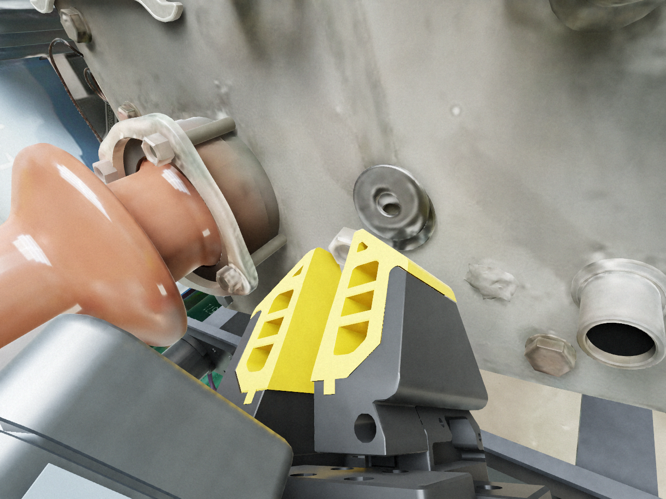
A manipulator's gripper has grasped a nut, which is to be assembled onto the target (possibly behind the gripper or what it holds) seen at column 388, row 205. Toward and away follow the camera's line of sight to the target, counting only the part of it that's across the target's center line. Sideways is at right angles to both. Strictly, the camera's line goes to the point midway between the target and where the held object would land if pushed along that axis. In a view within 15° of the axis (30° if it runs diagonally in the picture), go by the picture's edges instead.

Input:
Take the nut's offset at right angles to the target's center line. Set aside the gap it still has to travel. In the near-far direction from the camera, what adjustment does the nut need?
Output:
Move it farther from the camera.
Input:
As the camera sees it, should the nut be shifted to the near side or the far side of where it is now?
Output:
the far side
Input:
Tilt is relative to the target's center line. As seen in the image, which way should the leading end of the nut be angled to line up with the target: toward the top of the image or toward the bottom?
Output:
bottom
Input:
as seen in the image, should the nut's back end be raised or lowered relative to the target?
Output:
it should be raised.
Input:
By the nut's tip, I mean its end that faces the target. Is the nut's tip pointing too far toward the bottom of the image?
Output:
No
